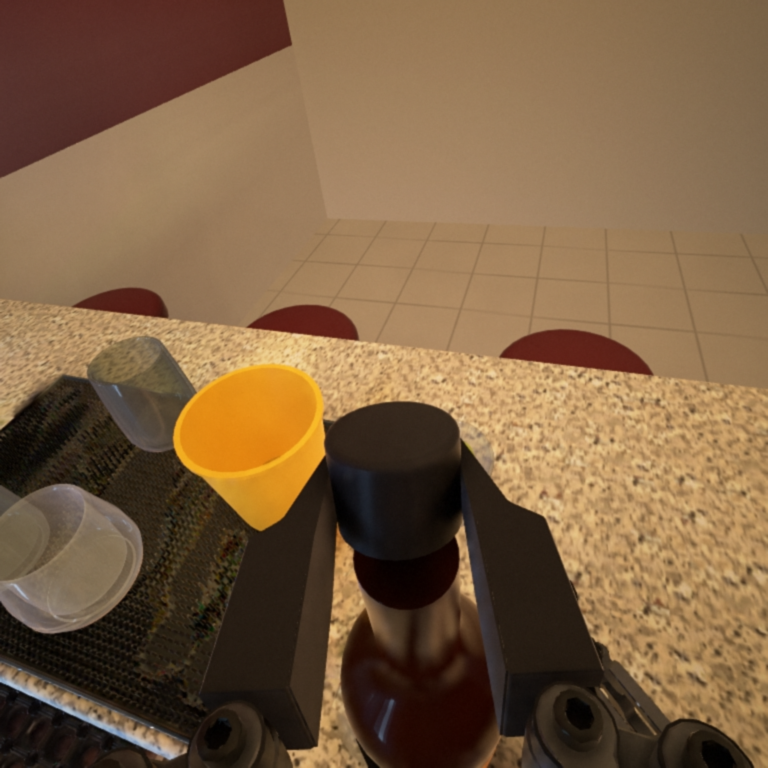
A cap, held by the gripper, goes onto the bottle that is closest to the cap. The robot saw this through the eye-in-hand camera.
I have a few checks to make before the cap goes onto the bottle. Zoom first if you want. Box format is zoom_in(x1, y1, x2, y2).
zoom_in(260, 350, 580, 670)
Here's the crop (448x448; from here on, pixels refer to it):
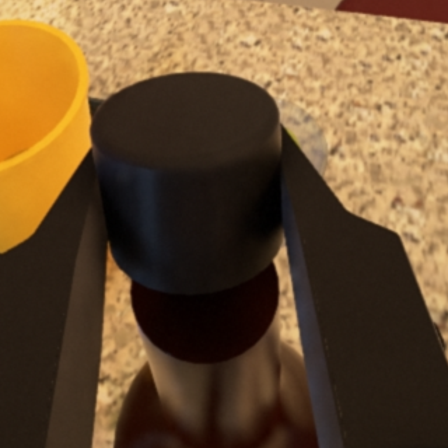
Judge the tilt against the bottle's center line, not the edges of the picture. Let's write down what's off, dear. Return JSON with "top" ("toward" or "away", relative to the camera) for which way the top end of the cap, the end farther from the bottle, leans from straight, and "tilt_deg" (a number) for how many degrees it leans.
{"top": "away", "tilt_deg": 21}
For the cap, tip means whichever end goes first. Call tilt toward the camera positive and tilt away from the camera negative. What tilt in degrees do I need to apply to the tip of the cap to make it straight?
-21°
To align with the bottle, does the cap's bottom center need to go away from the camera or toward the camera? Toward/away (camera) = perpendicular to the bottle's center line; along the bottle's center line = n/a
Toward
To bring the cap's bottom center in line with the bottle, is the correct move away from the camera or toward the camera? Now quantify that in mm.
Toward, 4.1 mm
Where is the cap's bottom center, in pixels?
(195, 228)
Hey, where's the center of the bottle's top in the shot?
(203, 282)
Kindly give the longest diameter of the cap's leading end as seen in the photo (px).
175 px
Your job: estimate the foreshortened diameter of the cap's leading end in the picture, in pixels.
115 px
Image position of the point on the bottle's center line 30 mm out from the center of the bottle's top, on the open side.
(190, 195)
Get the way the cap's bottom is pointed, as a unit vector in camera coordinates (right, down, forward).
[0.10, 0.92, 0.39]
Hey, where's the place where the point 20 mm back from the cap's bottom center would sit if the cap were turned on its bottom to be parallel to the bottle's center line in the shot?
(185, 163)
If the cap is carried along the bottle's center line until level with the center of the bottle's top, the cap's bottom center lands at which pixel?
(200, 262)
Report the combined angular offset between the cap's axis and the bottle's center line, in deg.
22°
